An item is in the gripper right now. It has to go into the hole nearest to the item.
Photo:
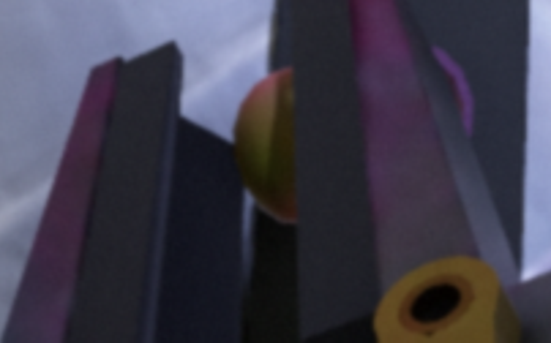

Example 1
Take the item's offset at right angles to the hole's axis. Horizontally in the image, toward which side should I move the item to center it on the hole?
The right.
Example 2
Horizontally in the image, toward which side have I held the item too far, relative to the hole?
The left.
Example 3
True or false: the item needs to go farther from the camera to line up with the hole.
True
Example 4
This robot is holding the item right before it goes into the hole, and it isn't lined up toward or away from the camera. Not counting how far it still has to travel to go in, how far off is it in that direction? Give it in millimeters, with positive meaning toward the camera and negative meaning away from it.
+8.5 mm
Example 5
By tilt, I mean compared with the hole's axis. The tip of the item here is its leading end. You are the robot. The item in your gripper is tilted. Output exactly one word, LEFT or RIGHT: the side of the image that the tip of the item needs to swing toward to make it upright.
LEFT
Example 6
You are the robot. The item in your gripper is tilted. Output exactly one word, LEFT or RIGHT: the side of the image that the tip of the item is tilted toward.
RIGHT
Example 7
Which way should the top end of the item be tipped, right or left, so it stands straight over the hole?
It should be tipped right.
